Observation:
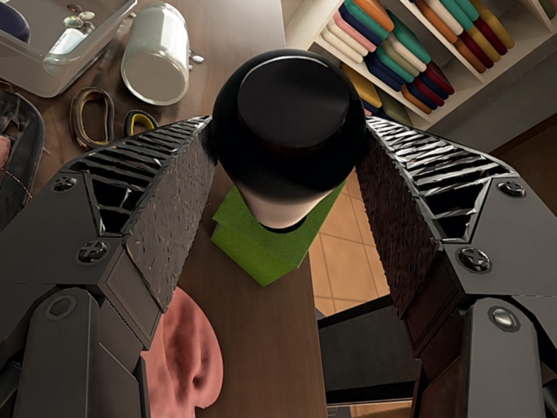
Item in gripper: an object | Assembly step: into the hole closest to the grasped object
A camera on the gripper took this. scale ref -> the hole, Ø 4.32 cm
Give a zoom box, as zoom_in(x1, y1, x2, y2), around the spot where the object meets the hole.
zoom_in(200, 30, 420, 250)
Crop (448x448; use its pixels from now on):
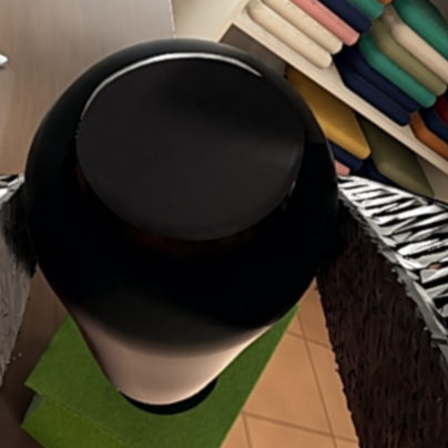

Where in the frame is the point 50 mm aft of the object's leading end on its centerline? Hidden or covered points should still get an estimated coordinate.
[163, 311]

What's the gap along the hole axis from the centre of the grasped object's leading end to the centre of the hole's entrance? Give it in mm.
Can't tell exactly from nearly end-on: roughly 14 to 38 mm. A look from the side would settle it.

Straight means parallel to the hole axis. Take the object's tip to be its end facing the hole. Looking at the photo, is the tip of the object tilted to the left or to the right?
To the left.

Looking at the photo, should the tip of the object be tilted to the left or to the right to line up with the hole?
To the right.

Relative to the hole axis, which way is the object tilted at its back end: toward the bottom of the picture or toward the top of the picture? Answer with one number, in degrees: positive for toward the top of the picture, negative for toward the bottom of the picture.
0.6

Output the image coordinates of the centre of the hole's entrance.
[165, 358]

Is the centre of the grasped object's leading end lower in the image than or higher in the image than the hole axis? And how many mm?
Lower, 1.9 mm

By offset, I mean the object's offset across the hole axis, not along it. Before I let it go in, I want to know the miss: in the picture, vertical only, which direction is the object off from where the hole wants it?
Down

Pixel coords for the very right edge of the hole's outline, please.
[222, 358]

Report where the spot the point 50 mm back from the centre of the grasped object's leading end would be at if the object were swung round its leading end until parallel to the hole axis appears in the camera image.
[151, 313]

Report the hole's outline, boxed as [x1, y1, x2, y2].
[109, 304, 222, 415]

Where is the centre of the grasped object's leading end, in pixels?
[157, 351]

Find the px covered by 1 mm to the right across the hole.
2.6

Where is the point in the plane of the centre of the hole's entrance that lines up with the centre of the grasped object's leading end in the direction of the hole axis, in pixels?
[158, 363]
